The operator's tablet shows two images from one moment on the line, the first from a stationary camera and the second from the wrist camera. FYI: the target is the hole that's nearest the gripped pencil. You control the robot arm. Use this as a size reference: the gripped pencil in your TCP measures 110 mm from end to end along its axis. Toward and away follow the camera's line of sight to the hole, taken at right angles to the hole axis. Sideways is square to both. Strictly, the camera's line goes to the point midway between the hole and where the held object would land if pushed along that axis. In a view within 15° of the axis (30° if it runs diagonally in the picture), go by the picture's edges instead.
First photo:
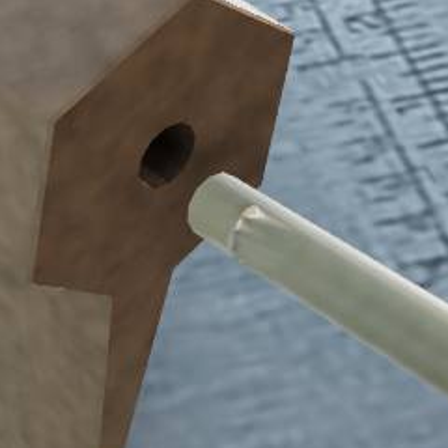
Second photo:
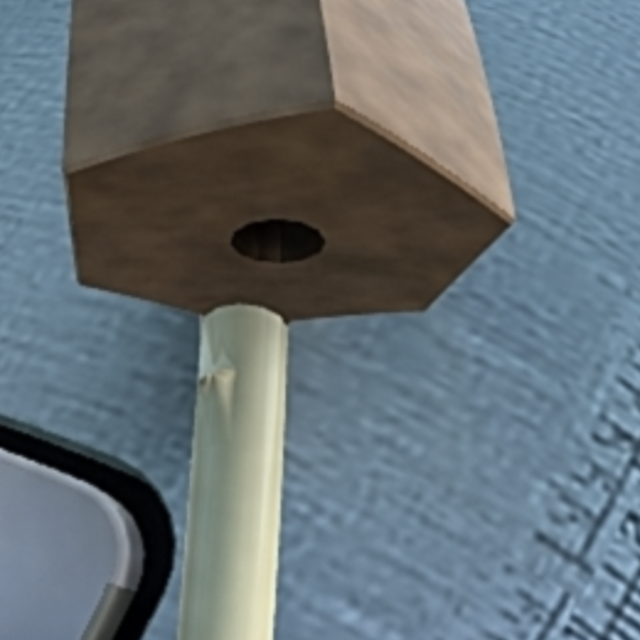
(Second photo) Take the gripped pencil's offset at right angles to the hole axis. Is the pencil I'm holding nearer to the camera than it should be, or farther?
It's nearer than it should be.
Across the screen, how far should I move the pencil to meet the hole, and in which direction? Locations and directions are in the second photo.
3.4 mm to the right
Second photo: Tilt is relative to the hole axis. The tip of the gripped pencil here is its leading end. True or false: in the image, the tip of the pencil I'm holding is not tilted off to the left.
True
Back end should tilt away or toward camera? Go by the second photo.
away
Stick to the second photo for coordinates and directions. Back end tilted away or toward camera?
toward
